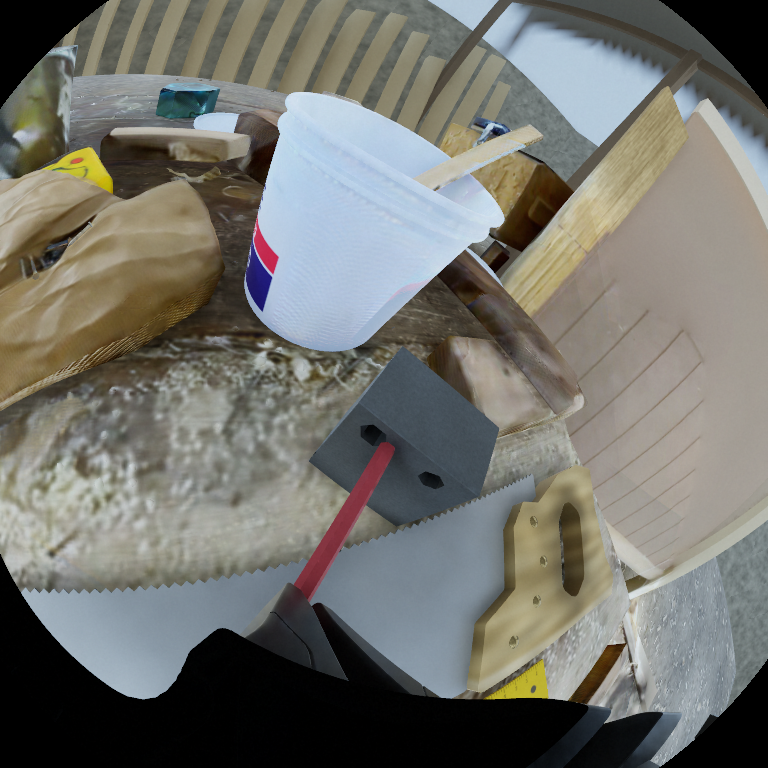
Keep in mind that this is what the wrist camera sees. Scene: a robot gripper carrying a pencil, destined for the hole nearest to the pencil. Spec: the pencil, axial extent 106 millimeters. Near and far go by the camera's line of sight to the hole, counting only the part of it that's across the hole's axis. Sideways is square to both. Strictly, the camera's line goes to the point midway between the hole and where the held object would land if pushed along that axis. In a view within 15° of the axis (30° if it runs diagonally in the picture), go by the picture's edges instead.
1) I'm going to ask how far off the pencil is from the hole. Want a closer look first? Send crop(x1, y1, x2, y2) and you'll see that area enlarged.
crop(310, 420, 440, 550)
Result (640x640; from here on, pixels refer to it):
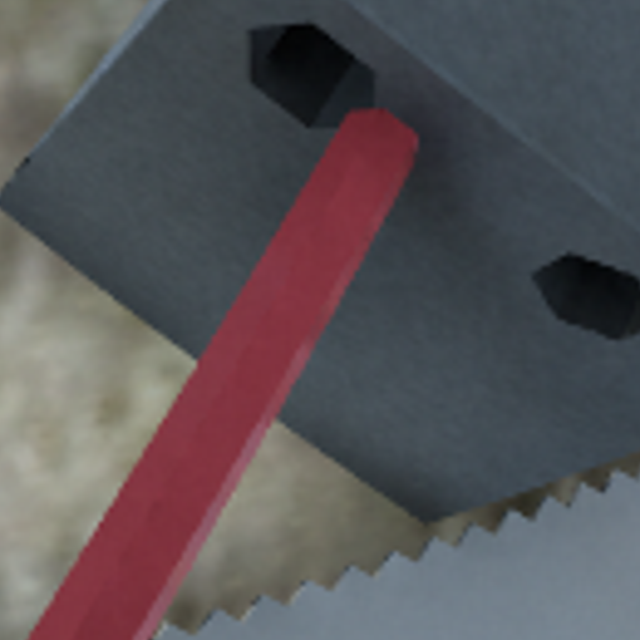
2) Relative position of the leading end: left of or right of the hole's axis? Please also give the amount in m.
0.0066 m right
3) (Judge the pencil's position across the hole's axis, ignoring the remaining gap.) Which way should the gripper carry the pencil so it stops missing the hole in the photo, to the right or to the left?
It should carry it to the left.
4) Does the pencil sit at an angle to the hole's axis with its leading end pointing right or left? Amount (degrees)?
1° left
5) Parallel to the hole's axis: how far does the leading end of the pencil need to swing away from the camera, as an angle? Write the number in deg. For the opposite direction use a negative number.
-5
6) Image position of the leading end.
(381, 137)
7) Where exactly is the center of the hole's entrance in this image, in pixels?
(310, 77)
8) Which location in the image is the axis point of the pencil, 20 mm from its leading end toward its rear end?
(261, 348)
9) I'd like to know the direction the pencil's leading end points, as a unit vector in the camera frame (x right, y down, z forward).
[0.39, -0.54, 0.75]
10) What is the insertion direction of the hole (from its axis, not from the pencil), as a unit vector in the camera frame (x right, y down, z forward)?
[0.43, -0.58, 0.69]
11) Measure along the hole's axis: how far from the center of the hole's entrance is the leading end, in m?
0.0015 m
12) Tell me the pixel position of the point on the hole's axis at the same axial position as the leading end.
(301, 92)
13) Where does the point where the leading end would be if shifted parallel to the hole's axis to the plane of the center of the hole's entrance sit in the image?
(390, 122)
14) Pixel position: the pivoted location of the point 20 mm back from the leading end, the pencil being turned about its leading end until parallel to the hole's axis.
(249, 354)
